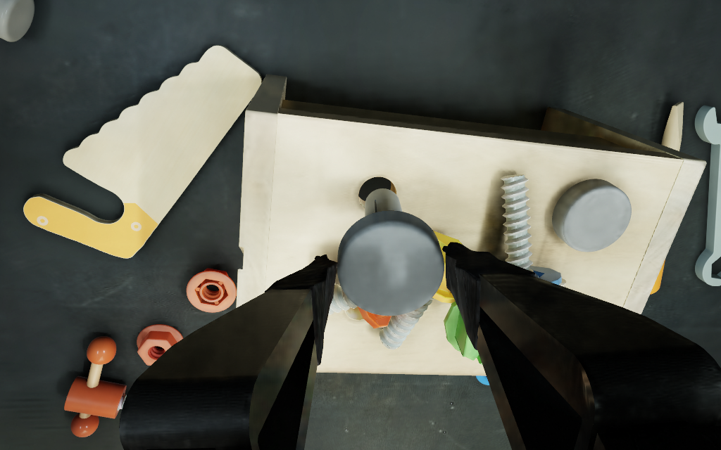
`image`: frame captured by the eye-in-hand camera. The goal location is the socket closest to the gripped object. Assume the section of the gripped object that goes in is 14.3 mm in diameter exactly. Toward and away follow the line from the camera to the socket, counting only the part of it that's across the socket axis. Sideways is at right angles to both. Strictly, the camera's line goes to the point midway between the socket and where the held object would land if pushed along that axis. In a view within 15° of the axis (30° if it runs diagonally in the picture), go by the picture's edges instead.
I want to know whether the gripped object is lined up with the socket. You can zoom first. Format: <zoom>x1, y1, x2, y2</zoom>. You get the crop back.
<zoom>330, 150, 440, 260</zoom>
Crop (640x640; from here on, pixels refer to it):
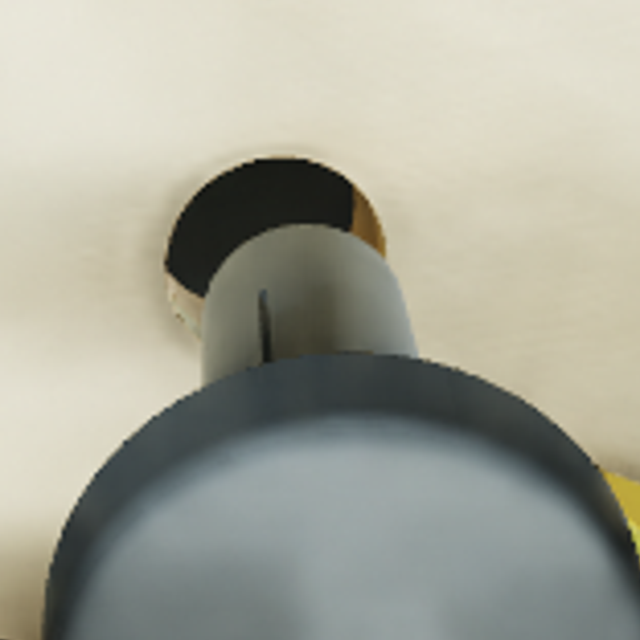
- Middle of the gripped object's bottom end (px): (303, 317)
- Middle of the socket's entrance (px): (275, 262)
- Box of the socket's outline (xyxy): [165, 156, 384, 364]
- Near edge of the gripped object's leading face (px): (263, 230)
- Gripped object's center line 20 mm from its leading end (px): (319, 436)
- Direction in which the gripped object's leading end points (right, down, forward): [-0.01, -0.41, 0.91]
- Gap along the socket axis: 0.0113 m
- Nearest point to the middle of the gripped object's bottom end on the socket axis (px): (302, 318)
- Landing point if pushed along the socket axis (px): (277, 261)
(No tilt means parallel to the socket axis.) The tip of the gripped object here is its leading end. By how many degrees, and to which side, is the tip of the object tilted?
7° to the right
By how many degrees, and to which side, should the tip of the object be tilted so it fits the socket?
7° to the left
